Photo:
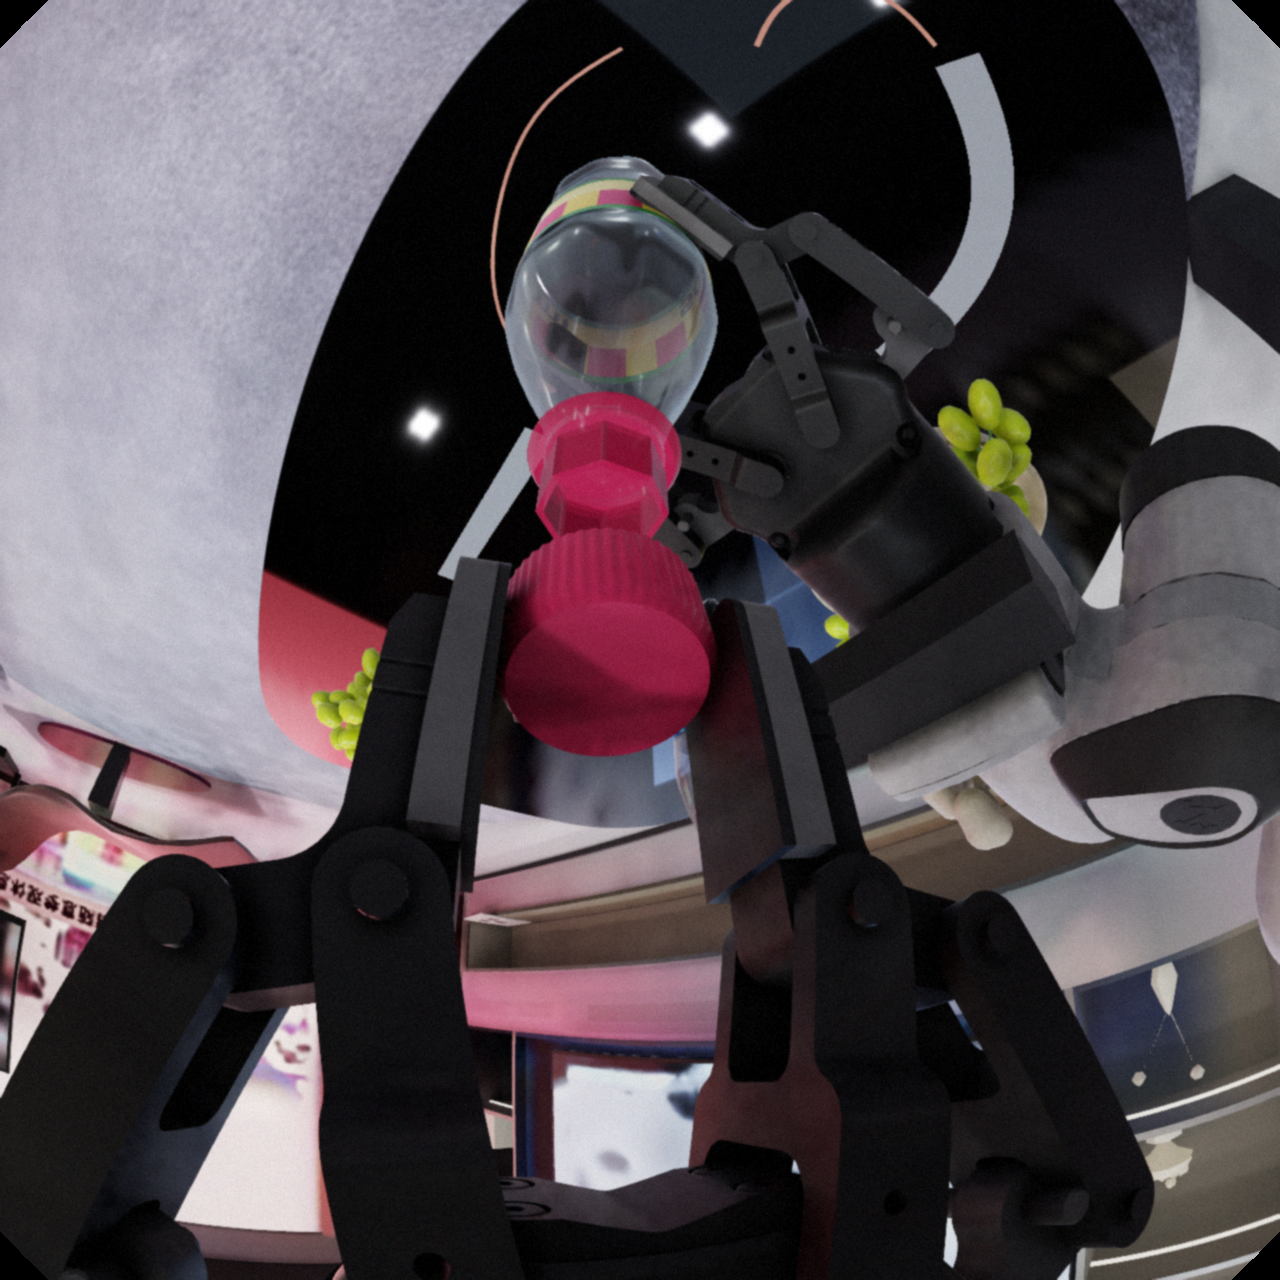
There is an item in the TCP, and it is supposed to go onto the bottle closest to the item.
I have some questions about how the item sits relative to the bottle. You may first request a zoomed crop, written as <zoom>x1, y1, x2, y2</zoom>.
<zoom>420, 330, 860, 770</zoom>
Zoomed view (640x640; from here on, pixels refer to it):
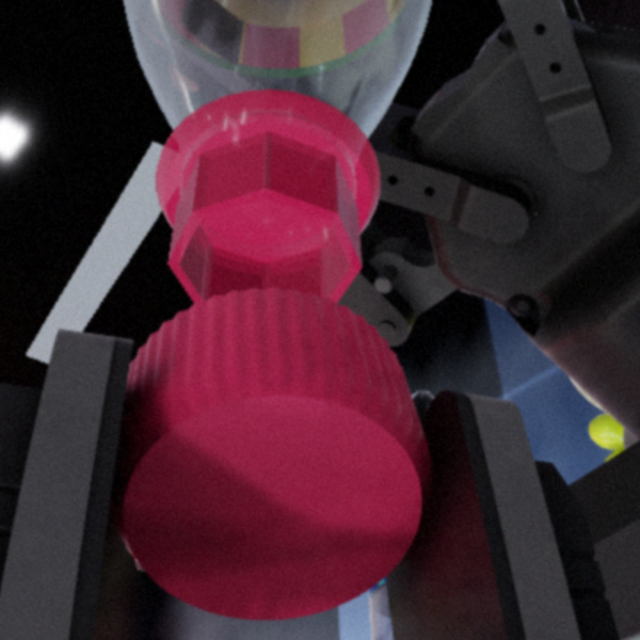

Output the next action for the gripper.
Tilt the item's tail end 3.5° left and 17.5° to the far side, pivoting on its leading end. Move the item 5 mm to the far side. Then slide it straight on.

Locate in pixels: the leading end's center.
(264, 417)

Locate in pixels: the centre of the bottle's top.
(265, 265)

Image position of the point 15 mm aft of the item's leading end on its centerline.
(273, 513)

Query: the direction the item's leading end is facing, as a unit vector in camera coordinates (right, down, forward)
[-0.10, -0.61, 0.79]

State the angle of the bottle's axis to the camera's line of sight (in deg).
42.9°

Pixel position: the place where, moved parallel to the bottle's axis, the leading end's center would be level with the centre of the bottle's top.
(268, 238)
